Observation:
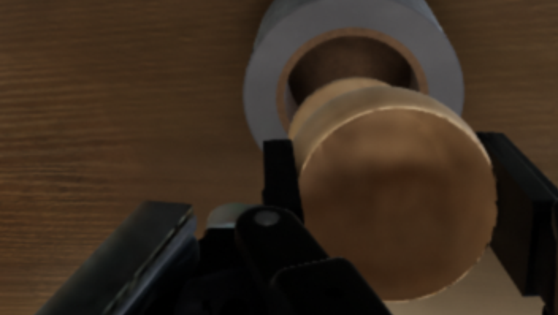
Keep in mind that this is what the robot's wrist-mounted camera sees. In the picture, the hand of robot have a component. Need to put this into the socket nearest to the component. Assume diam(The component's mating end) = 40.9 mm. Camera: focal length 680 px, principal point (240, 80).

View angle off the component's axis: 16 deg
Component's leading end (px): (355, 143)
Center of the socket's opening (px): (351, 99)
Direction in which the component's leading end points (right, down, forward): [0.01, -0.15, 0.99]
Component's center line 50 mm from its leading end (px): (388, 195)
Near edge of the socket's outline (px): (344, 36)
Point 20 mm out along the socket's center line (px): (353, 123)
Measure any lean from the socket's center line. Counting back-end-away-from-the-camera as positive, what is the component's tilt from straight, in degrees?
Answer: -11 degrees
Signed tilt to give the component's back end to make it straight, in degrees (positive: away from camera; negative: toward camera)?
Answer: +11°
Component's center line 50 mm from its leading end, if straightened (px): (364, 236)
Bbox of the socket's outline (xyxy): [284, 36, 419, 159]
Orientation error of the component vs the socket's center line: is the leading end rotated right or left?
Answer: Left
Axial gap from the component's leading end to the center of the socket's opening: 34.3 mm
